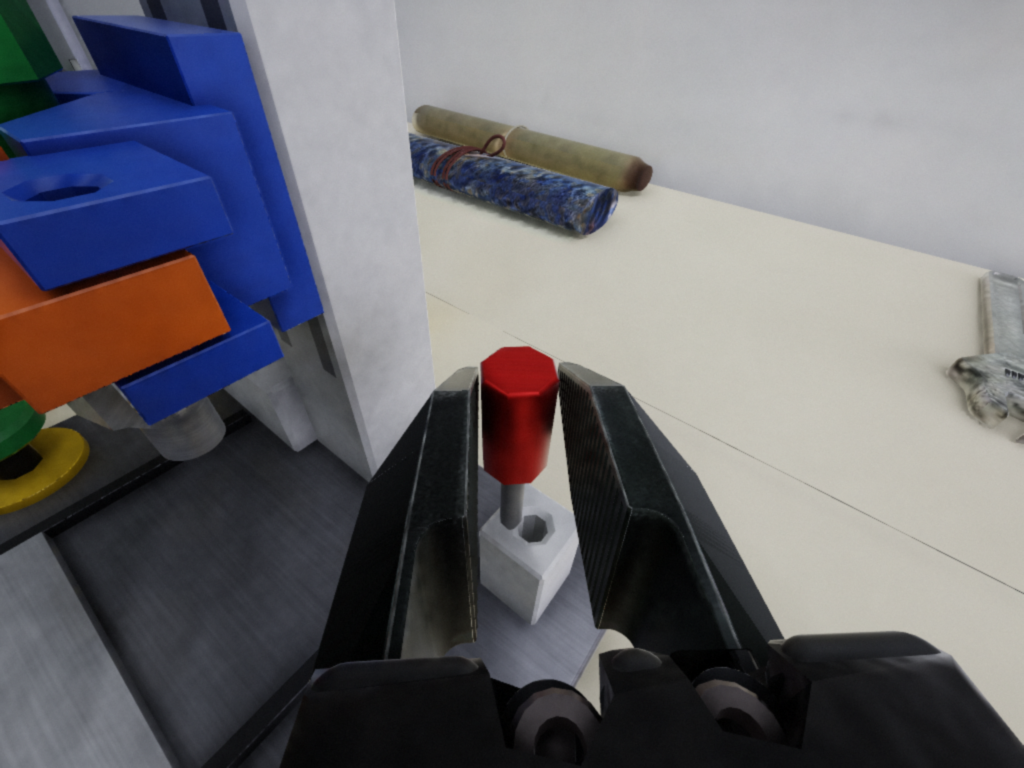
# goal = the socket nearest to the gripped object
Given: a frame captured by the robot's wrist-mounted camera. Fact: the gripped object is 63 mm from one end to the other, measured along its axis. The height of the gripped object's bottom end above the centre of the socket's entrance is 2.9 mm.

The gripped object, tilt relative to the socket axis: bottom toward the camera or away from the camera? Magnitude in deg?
1° away

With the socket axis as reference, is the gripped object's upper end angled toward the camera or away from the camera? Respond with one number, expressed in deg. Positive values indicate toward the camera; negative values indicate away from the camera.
1

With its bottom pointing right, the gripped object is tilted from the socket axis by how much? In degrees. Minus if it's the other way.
0

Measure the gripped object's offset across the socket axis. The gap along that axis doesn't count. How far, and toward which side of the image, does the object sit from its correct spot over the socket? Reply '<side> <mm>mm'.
left 6.7mm

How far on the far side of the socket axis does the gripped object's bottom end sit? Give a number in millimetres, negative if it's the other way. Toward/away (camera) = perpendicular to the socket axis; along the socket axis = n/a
-3.0

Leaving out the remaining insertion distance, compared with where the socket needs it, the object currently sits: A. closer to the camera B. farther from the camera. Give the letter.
A
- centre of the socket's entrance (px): x=532, y=525
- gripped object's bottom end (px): x=510, y=526
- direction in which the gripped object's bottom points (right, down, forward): [-0.03, 0.72, 0.69]
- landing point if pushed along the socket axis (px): x=509, y=531
